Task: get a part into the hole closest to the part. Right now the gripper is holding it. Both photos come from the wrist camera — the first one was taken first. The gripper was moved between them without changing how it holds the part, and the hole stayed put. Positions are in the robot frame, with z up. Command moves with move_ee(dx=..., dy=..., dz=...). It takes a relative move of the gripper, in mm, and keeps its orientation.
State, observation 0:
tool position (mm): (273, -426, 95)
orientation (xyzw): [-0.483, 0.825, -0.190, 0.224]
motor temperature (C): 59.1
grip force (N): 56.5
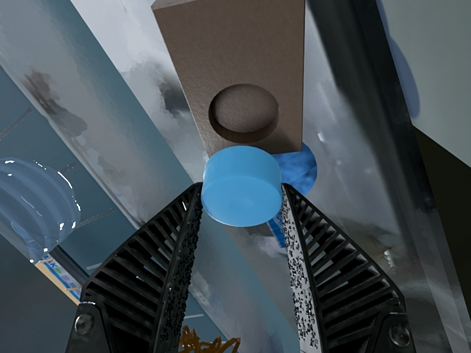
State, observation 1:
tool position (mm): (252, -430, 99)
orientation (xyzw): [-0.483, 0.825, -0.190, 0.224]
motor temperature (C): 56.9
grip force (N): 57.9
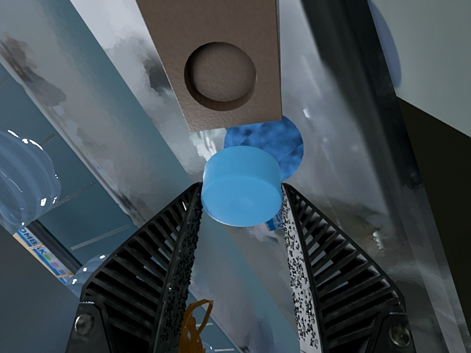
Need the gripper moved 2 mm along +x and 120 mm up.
move_ee(dx=2, dy=0, dz=120)

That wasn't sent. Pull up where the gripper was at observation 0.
(273, -426, 95)
